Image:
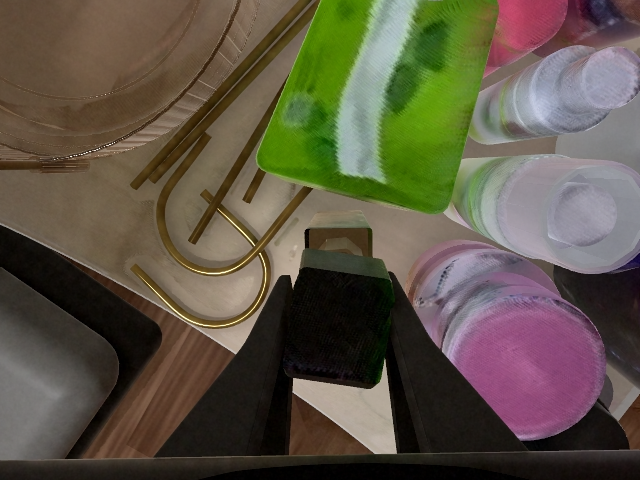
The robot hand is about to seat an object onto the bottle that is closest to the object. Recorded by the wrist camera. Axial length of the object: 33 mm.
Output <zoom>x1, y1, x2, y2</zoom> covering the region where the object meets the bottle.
<zoom>250, 190, 400, 340</zoom>
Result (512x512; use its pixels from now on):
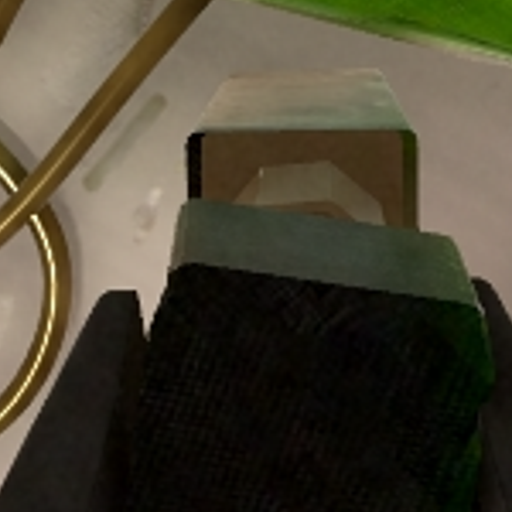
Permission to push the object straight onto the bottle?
Yes. It's lined up and straight, so push it straight on.
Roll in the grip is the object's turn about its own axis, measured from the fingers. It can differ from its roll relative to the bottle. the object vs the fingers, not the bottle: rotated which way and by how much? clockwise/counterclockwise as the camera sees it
clockwise, 11°
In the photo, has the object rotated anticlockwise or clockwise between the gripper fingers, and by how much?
It has rotated 11° clockwise between the fingers.
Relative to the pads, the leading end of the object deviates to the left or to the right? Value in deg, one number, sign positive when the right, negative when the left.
-1
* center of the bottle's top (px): (301, 292)
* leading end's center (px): (296, 370)
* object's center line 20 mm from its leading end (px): (298, 433)
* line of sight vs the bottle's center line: 13°
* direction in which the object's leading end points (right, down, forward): [0.03, -0.15, 0.99]
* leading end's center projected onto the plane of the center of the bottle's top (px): (299, 290)
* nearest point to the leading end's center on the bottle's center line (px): (299, 373)
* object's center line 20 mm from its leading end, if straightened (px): (294, 435)
